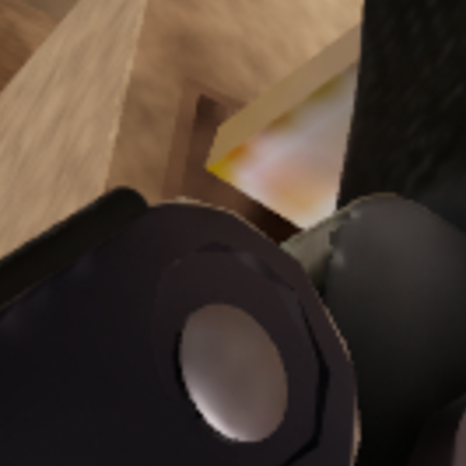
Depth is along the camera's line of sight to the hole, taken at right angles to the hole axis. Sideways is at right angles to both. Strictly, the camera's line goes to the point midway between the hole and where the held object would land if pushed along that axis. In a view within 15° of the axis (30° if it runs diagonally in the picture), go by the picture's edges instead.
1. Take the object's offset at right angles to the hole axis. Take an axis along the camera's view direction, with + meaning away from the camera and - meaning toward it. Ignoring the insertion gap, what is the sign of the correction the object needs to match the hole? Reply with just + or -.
+
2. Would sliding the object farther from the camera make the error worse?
No
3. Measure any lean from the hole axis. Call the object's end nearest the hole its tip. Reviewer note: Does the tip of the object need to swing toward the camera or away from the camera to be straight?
The tip needs to swing 4° away from the camera.
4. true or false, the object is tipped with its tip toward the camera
true
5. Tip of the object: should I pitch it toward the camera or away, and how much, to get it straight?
Away, 4°
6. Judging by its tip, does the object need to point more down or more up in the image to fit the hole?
down
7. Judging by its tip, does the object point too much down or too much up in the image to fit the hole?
up
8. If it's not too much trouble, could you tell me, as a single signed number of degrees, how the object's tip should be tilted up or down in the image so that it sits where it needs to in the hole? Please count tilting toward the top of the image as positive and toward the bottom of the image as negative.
-6°
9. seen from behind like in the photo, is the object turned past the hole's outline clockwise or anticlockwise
clockwise
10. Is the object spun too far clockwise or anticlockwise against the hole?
clockwise
